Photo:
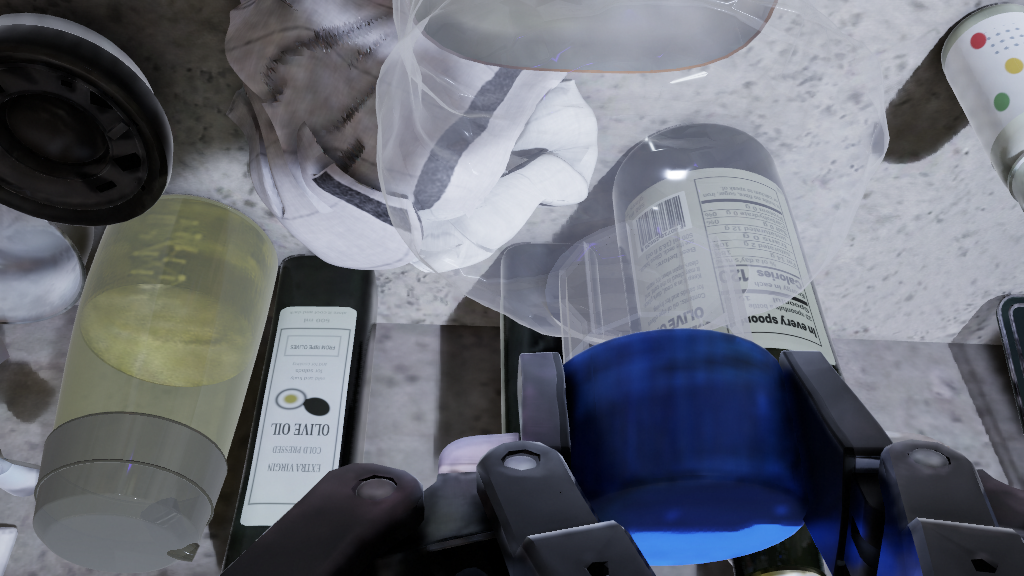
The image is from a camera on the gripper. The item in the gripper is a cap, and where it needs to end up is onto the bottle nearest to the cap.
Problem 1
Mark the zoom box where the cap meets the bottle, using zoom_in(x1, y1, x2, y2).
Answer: zoom_in(440, 140, 830, 530)
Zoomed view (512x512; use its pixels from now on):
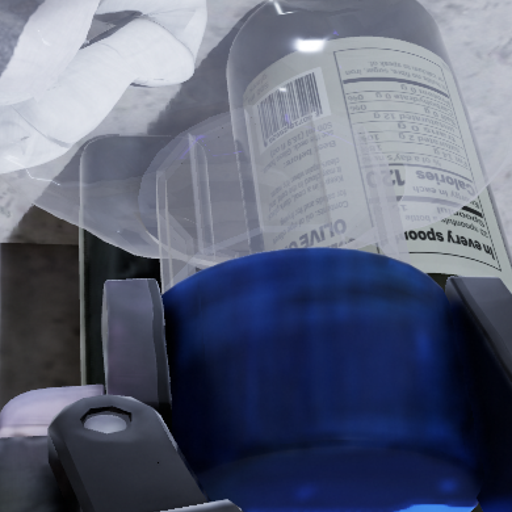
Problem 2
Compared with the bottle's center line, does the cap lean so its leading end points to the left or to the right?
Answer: right
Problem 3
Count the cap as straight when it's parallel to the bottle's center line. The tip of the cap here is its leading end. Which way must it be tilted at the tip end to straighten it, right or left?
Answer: left
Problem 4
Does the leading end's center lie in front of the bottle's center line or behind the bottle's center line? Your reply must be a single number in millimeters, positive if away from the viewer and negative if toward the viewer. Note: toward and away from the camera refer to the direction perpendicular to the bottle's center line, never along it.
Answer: -5
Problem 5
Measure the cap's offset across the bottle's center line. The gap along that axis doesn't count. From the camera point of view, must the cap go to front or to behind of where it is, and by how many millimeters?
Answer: To behind, 5 mm
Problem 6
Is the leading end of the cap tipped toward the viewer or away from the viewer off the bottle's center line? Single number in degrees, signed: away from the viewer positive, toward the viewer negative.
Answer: -7
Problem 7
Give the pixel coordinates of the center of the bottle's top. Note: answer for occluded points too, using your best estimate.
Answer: [286, 302]
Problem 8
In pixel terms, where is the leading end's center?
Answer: [293, 323]
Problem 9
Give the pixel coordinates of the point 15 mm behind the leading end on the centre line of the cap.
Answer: [304, 425]
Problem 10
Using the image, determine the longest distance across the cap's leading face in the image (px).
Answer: 310
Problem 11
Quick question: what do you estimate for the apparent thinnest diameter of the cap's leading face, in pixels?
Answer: 144
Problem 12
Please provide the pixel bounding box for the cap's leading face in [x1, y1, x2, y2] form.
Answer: [140, 242, 449, 389]
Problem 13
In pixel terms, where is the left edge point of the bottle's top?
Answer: [161, 319]
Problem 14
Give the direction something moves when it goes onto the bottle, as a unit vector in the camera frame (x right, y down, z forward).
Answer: [-0.02, -0.76, 0.65]
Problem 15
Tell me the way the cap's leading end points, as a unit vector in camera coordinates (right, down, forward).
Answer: [-0.01, -0.83, 0.56]
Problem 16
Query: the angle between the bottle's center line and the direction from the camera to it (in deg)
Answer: 55
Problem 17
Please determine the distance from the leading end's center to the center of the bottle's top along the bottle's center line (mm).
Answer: 7
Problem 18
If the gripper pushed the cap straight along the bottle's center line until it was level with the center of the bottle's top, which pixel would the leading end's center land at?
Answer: [286, 280]
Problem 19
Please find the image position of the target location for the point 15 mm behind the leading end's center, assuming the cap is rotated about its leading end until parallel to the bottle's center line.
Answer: [307, 418]
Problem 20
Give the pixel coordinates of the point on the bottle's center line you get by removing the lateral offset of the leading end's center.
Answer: [292, 345]
